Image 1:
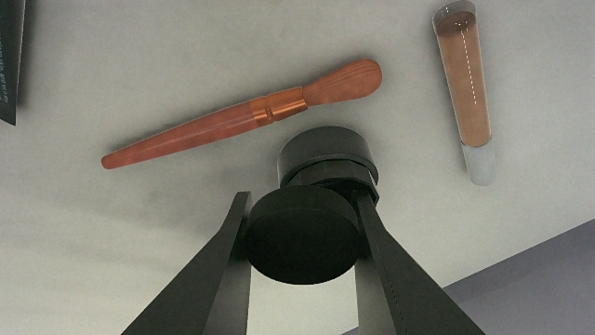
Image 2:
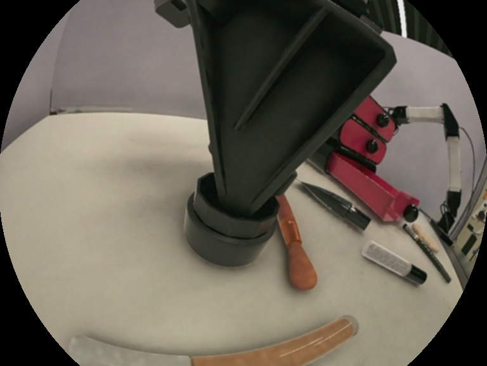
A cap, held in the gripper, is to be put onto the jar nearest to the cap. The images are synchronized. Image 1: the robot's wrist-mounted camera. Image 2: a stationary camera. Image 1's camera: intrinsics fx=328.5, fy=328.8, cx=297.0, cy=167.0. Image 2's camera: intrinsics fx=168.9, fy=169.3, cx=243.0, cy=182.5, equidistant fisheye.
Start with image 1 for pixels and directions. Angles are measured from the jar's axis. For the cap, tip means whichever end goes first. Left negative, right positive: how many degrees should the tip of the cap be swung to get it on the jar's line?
-5°
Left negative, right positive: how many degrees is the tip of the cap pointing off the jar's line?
5°
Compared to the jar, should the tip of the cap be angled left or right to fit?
Left.
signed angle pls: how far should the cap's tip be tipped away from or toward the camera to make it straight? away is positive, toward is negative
-14°
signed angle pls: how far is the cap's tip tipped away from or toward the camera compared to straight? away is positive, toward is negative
+14°
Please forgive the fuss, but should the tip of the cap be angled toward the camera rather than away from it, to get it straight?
Yes
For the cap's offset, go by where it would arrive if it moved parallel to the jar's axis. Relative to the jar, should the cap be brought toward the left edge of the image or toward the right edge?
It should be brought toward the right edge.
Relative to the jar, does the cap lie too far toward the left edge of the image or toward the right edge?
It lies too far toward the left edge.
